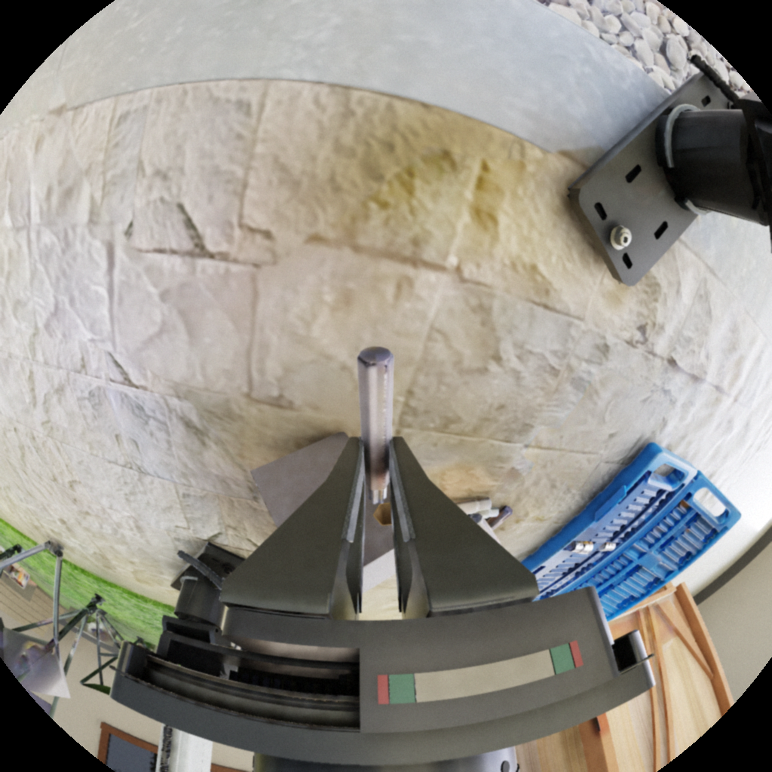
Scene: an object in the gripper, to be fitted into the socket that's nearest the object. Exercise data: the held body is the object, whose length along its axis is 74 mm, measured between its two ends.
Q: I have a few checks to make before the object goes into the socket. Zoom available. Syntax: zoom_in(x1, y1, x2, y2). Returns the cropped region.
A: zoom_in(280, 410, 440, 570)
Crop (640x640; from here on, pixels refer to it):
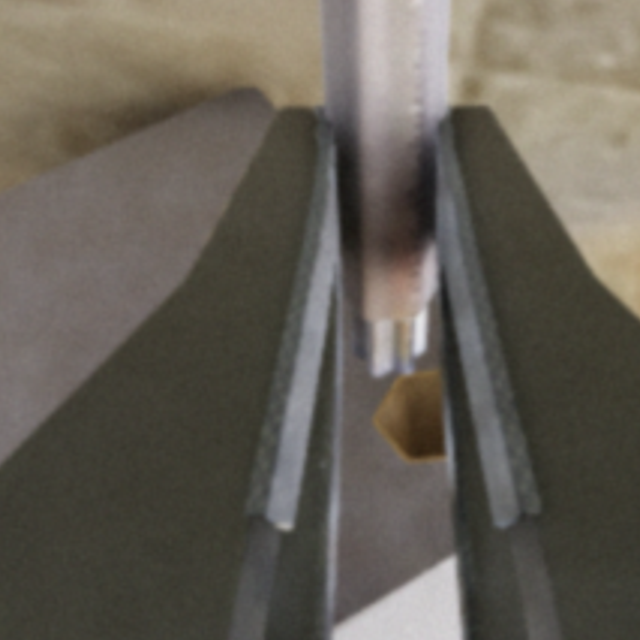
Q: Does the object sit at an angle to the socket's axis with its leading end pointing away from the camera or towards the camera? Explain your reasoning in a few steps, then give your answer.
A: If it were straight, the object would be seen about 38° from end-on
It's seen about 33° from end-on
Its back end leans 38 - 33 = 5° towards the camera, so its leading end points away from the camera
Answer: away
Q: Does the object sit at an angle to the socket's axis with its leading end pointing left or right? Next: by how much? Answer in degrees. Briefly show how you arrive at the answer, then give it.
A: Leading end at [389, 351]
30 mm back along its center line: [386, 178]
If it were straight, that would be at [369, 160]
The difference has a component of 15.7 px right
At about 10.43 px/mm, that's 15.7 / 10.43 = 1.5 mm
Its back end leans asin(1.5 / 30) = 3° that way, so its leading end points left
Answer: 3° left
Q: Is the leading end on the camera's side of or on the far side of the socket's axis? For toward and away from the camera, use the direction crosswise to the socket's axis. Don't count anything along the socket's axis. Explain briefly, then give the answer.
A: Leading end at [389, 351], socket at [435, 414]
Gap along the axis ≈ 21.6 mm
Pushed straight in, it lands at [401, 456]
Its miss has a component of 38.7 px towards the camera
Scale that way ≈ 6.42 px/mm
Offset = 38.7 / 6.42 = 6.0 mm
Answer: camera's side
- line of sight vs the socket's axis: 35°
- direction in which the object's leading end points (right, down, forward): [-0.01, 0.80, 0.60]
